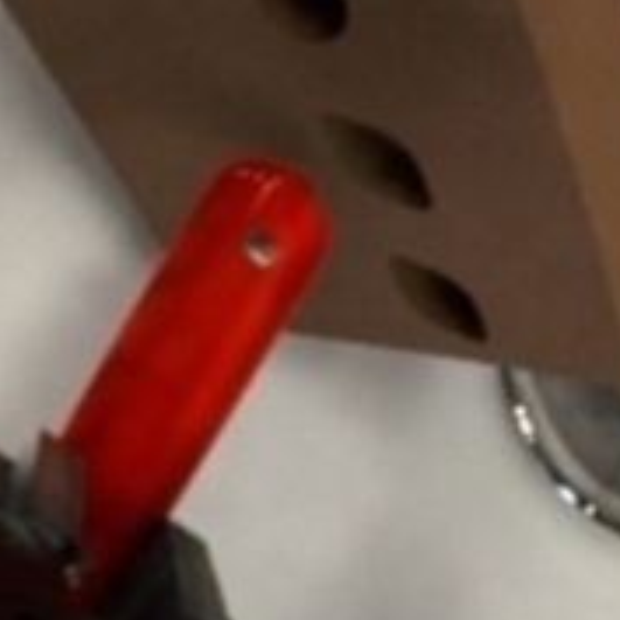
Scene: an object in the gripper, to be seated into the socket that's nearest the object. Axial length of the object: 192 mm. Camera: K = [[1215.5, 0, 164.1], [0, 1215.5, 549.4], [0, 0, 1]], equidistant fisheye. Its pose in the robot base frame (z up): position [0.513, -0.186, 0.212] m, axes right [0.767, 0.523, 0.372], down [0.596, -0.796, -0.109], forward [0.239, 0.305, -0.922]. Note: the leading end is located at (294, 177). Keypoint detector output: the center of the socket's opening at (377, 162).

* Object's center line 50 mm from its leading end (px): (124, 457)
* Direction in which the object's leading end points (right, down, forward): [0.47, -0.83, 0.28]

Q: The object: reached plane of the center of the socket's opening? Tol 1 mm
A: No
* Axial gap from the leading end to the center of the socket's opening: 9.7 mm
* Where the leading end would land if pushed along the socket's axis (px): (325, 135)
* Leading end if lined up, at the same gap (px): (347, 206)

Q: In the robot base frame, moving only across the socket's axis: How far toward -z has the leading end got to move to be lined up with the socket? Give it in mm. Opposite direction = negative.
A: -3.4

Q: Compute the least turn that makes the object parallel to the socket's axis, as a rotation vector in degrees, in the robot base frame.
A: [0, 0, -4]

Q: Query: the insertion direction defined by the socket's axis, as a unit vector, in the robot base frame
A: [0.00, 1.00, 0.00]

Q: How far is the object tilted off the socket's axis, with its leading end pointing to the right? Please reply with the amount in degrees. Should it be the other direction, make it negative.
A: -4

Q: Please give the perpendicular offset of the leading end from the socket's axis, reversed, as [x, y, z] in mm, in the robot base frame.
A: [8.1, 0.0, 3.4]
